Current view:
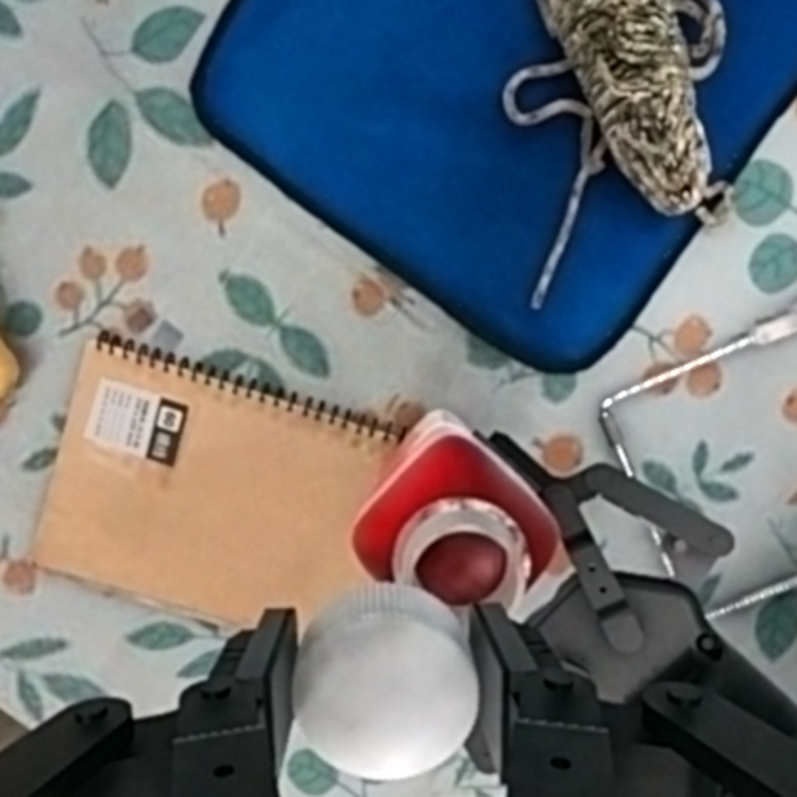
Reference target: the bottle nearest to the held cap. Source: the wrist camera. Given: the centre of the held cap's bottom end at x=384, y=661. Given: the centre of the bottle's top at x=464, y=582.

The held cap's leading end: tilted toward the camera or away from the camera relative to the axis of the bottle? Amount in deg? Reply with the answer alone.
5.3° toward
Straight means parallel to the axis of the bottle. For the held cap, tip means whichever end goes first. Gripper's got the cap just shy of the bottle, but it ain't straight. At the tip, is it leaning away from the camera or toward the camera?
Toward
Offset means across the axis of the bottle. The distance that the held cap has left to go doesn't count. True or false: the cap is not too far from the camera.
False
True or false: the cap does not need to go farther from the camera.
True
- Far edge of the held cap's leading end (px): x=389, y=737
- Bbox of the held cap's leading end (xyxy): [298, 581, 470, 737]
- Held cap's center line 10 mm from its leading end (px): x=384, y=685
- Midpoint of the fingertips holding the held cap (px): x=384, y=654
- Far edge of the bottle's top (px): x=467, y=640
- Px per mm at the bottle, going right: 3.7
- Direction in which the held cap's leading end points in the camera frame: [0.00, -0.25, 0.97]
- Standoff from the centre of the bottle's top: 29.1 mm
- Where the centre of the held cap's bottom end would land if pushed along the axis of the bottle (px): x=388, y=616
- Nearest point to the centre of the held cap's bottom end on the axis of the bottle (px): x=474, y=622
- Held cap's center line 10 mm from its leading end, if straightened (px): x=382, y=681
